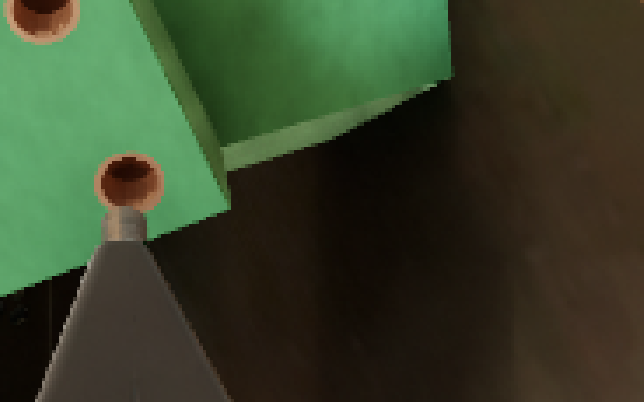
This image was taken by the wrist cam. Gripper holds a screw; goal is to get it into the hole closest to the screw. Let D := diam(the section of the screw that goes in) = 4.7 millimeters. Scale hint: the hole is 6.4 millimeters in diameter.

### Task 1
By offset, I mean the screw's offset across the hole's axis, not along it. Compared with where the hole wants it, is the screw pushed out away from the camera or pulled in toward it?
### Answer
Pulled in
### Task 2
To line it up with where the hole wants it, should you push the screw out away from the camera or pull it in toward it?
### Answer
Push out
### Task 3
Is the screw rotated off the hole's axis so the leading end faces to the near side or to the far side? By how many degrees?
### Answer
Unclear from this view: somewhere between 35 deg to the near side and 1 deg to the far side. I'd look again from closer, or from another side.
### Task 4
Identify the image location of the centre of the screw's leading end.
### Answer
[124, 219]
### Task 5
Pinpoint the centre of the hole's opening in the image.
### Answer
[130, 183]
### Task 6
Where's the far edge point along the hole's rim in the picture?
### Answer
[131, 209]
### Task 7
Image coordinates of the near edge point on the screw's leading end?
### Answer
[123, 202]
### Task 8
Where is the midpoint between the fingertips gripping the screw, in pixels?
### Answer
[120, 288]
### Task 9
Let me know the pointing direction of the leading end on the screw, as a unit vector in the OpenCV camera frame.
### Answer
[0.00, -0.48, 0.87]
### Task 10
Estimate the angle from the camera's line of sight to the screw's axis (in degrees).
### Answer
41 deg
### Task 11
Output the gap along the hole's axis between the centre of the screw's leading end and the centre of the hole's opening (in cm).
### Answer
1.08 cm
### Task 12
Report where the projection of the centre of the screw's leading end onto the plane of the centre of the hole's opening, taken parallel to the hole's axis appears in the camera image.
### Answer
[122, 166]
